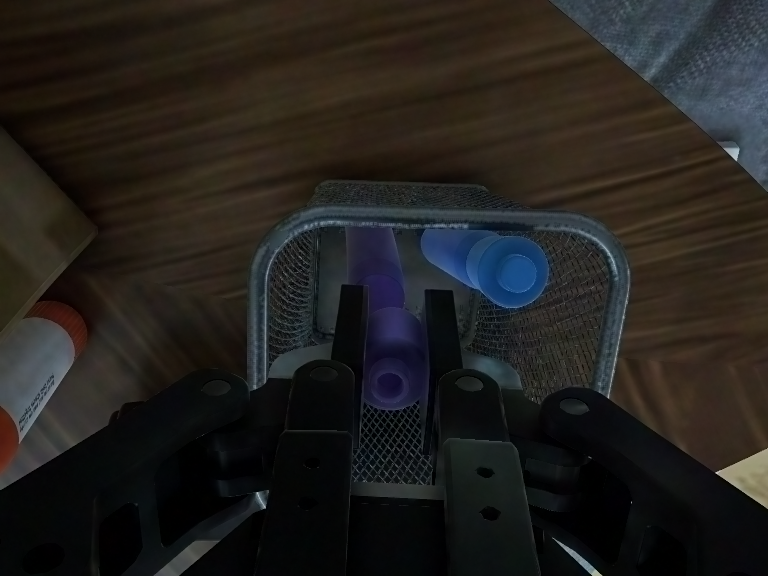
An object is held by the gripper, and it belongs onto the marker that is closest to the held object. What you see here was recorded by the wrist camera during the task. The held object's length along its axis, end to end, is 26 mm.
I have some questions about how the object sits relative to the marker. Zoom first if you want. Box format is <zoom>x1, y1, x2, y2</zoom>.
<zoom>260, 220, 460, 420</zoom>
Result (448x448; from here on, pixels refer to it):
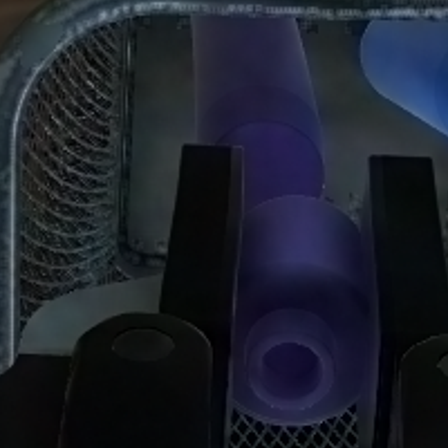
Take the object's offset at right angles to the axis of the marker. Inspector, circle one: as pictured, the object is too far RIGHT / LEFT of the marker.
Right
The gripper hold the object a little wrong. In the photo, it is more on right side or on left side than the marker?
Right side
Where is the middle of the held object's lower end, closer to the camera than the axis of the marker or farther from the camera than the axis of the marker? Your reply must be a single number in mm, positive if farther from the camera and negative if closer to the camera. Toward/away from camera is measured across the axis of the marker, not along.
-1
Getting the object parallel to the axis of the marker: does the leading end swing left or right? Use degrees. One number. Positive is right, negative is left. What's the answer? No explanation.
-6
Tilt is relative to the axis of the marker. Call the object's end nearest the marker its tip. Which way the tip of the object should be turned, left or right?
It should be turned to the left.
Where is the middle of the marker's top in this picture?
(263, 179)
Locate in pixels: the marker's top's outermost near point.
(251, 121)
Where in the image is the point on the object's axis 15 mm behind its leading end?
(294, 319)
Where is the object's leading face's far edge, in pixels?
(308, 322)
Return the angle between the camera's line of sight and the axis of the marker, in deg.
22
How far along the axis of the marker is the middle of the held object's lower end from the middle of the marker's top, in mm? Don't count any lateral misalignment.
28 mm
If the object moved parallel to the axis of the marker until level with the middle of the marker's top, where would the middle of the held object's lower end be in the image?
(276, 167)
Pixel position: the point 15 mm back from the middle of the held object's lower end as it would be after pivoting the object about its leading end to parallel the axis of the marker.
(308, 317)
